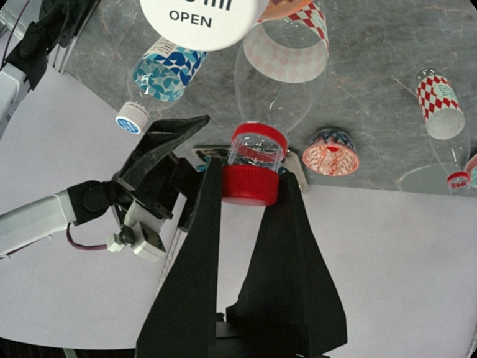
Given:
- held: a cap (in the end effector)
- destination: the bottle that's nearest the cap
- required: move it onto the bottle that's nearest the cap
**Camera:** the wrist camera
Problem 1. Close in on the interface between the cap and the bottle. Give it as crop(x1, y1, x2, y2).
crop(210, 120, 310, 220)
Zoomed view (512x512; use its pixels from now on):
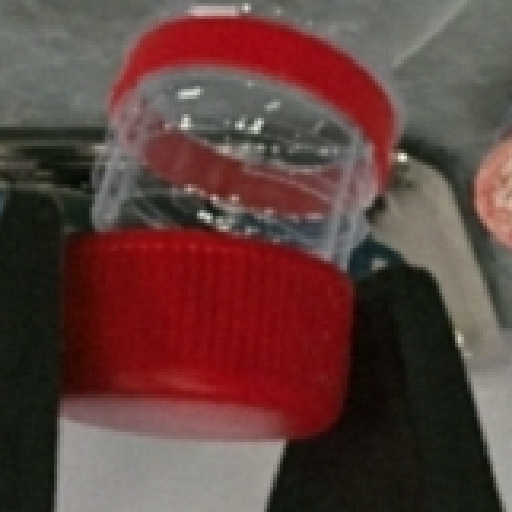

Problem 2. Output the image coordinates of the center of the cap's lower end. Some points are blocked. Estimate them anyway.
(194, 282)

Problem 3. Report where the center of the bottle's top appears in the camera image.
(215, 253)

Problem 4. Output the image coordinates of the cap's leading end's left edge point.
(37, 267)

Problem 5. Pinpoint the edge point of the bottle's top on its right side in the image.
(339, 291)

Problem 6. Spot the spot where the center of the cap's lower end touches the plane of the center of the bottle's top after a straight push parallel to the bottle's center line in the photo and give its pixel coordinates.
(206, 242)

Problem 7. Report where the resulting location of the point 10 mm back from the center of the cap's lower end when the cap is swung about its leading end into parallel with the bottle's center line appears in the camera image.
(163, 384)

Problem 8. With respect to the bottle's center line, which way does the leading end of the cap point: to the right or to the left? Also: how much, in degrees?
Left, 12°

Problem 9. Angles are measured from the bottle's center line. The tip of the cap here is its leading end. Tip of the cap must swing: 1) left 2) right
2

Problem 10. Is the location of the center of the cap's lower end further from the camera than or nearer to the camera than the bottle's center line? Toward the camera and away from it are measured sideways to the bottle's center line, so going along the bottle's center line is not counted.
Nearer

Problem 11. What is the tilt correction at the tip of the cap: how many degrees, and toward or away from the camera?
4° away from the camera

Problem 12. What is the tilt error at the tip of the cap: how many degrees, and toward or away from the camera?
4° toward the camera

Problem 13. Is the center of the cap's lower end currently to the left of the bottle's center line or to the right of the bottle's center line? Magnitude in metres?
Left, 0.001 m

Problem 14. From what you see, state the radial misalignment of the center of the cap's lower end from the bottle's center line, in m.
0.002 m
